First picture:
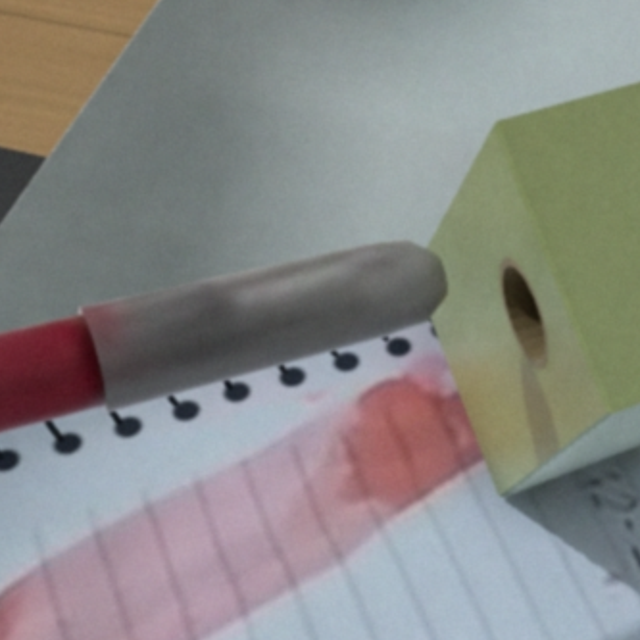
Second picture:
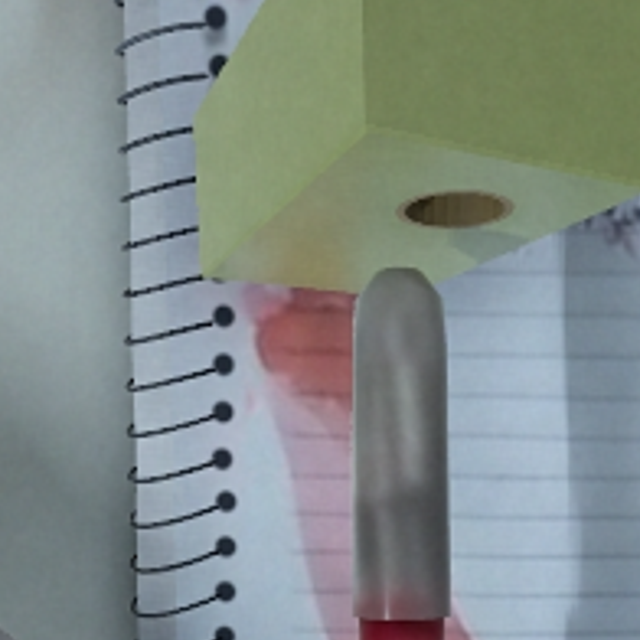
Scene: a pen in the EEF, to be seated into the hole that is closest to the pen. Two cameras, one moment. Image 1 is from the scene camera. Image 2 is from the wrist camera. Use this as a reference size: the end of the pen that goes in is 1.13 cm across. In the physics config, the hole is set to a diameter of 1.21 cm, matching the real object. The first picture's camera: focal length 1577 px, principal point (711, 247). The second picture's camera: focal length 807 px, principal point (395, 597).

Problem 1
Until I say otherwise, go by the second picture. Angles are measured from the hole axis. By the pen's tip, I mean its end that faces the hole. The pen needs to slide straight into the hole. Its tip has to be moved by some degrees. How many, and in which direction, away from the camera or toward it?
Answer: 5 degrees, toward the camera.
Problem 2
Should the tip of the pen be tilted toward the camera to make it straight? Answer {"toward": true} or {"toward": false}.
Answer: {"toward": true}
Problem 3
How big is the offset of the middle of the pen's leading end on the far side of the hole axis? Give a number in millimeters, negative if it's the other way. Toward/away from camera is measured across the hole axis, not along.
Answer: -3.9
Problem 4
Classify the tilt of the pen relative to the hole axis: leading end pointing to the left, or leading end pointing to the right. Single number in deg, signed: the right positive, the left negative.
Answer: 0
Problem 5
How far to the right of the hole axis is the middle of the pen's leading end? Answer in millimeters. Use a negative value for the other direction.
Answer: -6.7
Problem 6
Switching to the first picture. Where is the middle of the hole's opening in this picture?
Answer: (523, 313)
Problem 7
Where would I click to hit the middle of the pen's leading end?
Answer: (442, 274)
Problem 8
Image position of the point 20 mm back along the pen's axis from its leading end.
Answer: (279, 314)
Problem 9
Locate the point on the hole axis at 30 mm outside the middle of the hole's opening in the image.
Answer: (282, 393)
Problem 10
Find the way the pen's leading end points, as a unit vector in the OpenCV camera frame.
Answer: [0.86, -0.22, 0.46]
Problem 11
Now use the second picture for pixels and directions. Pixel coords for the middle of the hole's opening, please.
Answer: (454, 211)
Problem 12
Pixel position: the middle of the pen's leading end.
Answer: (399, 270)
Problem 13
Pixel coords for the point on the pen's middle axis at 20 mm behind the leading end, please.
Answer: (400, 442)
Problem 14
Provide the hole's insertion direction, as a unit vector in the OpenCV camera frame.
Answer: [-0.02, -0.99, -0.14]
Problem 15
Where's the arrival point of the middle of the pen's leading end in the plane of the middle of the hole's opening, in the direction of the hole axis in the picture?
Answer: (398, 201)
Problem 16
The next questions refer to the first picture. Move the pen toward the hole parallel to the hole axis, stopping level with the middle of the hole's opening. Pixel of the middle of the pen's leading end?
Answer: (500, 256)
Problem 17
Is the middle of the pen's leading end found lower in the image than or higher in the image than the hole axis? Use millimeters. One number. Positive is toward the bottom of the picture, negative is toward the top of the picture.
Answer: -7.6
